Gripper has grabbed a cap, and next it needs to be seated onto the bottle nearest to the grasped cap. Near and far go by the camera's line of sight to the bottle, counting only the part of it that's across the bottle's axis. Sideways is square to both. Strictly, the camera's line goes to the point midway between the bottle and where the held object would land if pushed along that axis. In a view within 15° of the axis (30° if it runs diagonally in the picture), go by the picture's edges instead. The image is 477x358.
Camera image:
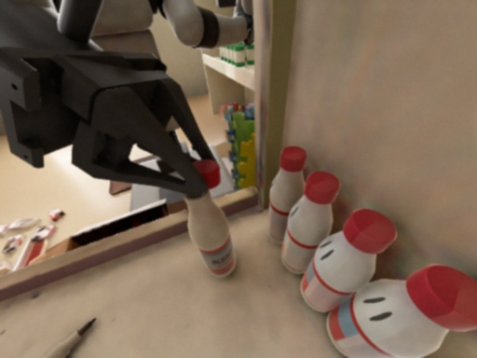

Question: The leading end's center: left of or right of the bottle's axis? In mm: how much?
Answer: 10.0 mm right
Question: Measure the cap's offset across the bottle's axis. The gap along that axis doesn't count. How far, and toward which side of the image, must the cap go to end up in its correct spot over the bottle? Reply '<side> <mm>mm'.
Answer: left 10.0mm
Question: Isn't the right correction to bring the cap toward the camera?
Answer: Yes
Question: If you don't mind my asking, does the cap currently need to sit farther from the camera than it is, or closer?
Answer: closer
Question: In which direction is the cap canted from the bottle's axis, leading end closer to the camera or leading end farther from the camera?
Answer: Closer
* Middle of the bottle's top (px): (195, 190)
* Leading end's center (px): (205, 180)
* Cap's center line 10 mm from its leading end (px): (204, 170)
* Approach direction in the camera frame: [0.08, 0.73, 0.68]
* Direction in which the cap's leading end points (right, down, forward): [-0.01, 0.82, 0.57]
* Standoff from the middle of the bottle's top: 3.2 mm
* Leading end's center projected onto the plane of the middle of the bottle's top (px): (206, 183)
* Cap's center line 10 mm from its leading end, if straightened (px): (203, 171)
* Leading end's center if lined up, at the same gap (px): (194, 187)
